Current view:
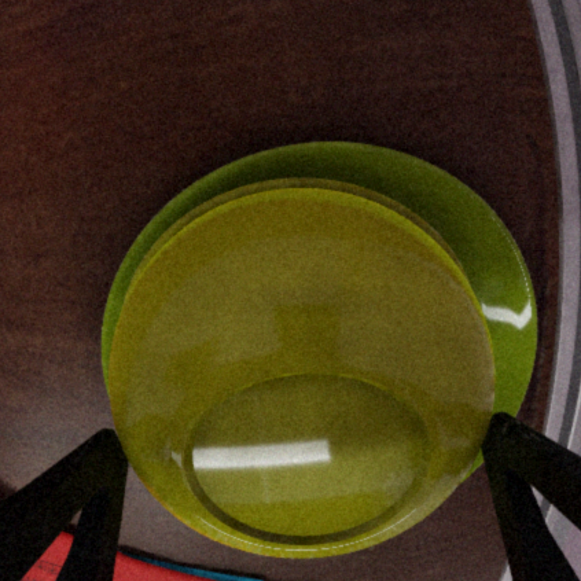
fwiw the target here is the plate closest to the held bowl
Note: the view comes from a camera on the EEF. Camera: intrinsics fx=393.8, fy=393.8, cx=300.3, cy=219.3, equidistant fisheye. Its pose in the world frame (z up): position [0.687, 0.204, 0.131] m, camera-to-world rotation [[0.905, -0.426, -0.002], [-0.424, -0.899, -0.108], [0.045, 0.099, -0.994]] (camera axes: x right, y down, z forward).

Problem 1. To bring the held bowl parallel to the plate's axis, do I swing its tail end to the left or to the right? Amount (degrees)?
1° right
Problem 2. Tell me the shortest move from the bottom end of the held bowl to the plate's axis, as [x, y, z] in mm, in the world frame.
[5.1, -12.7, 0.0]
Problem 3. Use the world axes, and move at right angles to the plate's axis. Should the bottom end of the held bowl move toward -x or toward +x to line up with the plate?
+x
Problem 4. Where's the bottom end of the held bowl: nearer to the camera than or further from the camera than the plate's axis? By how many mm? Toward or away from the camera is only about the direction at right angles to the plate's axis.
10.8 mm nearer
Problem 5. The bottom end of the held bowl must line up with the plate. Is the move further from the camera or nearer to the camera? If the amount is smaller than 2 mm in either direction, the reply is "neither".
further
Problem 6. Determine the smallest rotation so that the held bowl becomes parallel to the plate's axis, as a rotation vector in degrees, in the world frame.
[-1, 1, 0]
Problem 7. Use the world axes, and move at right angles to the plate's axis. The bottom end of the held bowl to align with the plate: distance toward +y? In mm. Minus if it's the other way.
-12.7
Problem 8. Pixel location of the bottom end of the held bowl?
(301, 368)
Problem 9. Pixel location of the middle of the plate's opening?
(331, 389)
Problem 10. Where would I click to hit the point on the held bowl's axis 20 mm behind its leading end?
(303, 403)
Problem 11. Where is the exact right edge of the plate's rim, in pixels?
(533, 336)
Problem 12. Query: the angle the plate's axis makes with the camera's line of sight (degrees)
31
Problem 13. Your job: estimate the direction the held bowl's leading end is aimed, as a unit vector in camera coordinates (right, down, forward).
[-0.03, -0.12, 0.99]
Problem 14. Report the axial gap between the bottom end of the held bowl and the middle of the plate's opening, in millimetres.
2.3
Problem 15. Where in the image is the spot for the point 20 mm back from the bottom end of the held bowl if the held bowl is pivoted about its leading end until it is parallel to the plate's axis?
(304, 402)
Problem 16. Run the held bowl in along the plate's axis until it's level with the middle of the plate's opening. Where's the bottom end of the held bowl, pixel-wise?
(300, 365)
